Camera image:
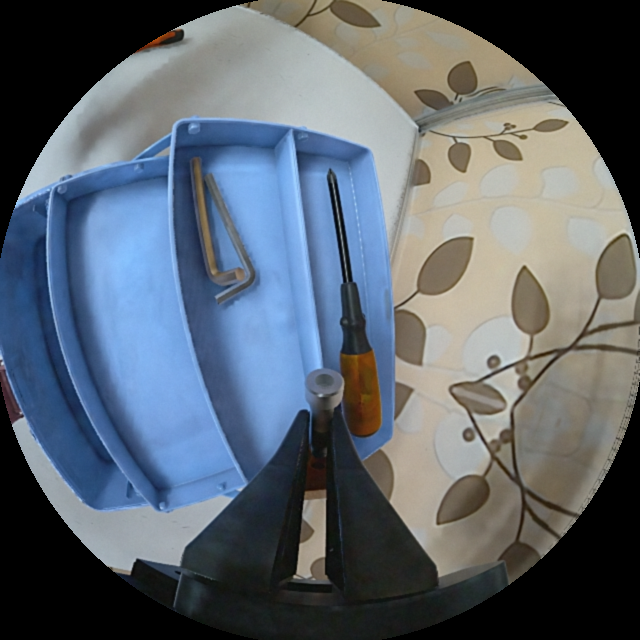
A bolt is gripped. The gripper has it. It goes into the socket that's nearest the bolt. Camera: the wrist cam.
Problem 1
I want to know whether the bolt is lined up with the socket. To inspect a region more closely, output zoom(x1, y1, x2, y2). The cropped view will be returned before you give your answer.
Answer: zoom(270, 400, 370, 500)
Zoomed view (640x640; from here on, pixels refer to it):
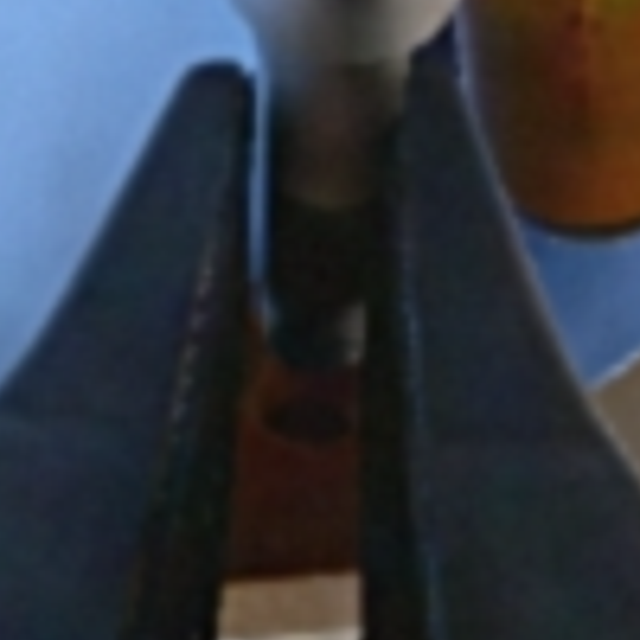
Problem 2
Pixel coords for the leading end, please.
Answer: [316, 331]
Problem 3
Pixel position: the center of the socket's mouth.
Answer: [309, 394]
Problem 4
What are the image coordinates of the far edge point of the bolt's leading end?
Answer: [320, 286]
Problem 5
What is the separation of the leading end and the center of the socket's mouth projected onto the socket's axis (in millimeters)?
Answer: 10.2 mm
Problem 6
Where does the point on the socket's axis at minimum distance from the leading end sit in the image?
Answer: [313, 350]
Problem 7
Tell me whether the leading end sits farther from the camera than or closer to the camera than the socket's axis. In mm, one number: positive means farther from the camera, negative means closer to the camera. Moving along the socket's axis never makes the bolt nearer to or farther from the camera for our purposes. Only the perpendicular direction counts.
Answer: 1.9
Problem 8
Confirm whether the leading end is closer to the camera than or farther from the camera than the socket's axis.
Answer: farther
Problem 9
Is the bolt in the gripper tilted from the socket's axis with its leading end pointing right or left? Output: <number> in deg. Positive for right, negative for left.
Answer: 0
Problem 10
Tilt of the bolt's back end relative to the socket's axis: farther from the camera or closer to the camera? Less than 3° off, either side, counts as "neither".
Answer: neither
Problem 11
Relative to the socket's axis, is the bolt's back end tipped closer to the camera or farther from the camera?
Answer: farther
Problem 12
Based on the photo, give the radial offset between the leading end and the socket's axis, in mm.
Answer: 1.9 mm
